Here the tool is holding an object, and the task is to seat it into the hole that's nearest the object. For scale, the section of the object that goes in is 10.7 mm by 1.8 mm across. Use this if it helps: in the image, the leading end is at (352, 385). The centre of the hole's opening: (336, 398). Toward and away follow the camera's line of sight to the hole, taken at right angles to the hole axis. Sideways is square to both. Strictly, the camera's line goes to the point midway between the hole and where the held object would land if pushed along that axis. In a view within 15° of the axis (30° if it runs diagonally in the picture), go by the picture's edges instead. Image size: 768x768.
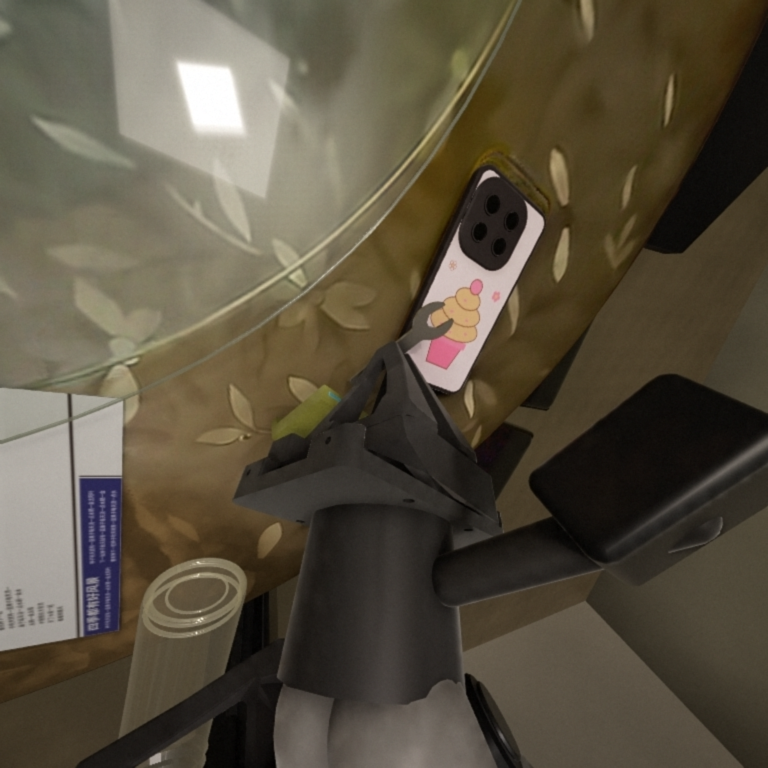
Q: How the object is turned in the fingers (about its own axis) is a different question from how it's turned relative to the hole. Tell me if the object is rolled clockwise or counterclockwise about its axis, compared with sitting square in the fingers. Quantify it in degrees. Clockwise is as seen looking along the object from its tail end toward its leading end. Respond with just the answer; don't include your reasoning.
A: Counterclockwise, 5 degrees
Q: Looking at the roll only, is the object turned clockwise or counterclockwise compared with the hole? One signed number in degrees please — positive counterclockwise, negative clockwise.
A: 9
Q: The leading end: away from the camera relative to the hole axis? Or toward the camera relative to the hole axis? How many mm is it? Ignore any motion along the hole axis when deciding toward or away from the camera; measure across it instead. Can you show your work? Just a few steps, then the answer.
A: Leading end at (352, 385), hole at (336, 398)
Gap along the axis ≈ 11.3 mm
Pushed straight in, it lands at (341, 393)
Its miss has a component of 6.4 px away from the camera
Scale that way ≈ 0.83 px/mm
Offset = 6.4 / 0.83 = 7.7 mm
So: Away, 7.7 mm
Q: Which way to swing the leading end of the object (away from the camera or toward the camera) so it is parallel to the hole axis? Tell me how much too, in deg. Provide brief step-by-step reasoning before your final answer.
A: Leading end at (352, 385)
50 mm back along its center line: (410, 339)
If it were straight, that would be at (409, 341)
The difference has a component of 2.8 px away from the camera
At about 0.46 px/mm, that's 2.8 / 0.46 = 6.1 mm
Its tail end leans asin(6.1 / 50) = 7° that way, so its leading end points toward the camera
So: Away, 7 degrees
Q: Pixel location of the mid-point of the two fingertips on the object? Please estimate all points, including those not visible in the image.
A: (393, 351)
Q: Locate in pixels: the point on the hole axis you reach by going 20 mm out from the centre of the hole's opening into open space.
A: (357, 382)
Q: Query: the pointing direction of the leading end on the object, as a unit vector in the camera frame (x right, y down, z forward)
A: [-0.76, 0.57, 0.32]
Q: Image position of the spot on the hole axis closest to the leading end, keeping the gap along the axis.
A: (347, 389)
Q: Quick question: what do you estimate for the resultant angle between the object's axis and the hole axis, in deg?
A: 7 degrees
